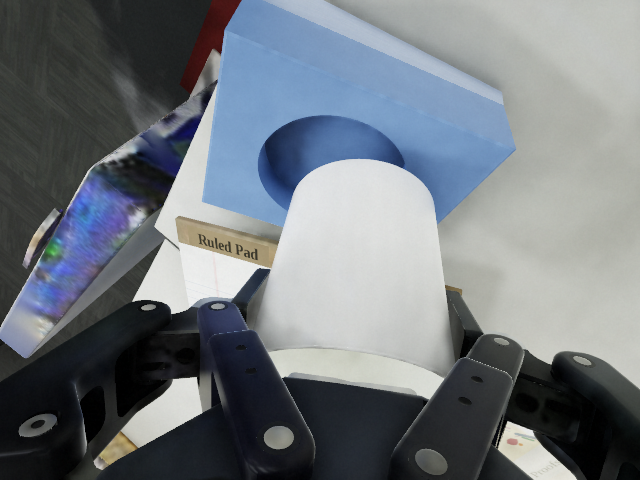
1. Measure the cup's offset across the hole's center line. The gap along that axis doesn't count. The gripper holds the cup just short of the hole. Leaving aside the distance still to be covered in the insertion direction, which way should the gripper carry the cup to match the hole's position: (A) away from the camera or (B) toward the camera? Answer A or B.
B
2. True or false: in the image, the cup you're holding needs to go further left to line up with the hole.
True
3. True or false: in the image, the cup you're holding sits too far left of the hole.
False
